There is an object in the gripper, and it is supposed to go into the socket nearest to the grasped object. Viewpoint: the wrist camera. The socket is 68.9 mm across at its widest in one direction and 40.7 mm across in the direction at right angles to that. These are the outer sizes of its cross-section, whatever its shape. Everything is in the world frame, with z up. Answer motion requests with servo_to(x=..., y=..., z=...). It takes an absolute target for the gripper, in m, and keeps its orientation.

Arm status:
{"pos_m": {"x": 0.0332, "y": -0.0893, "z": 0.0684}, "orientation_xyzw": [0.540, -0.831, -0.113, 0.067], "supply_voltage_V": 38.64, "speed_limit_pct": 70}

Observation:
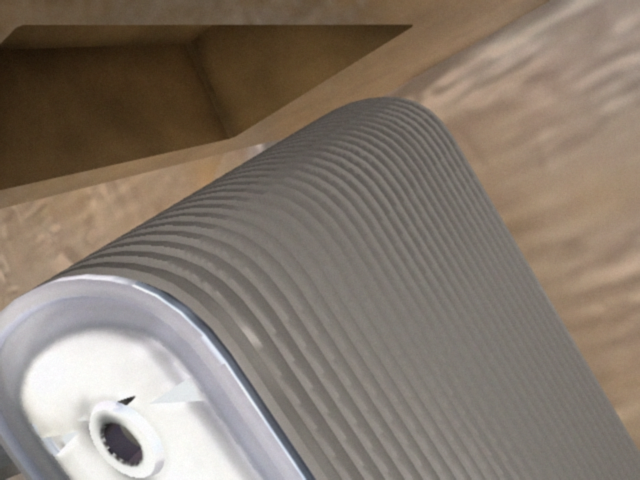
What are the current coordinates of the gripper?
{"x": 0.0332, "y": -0.0893, "z": 0.0684}
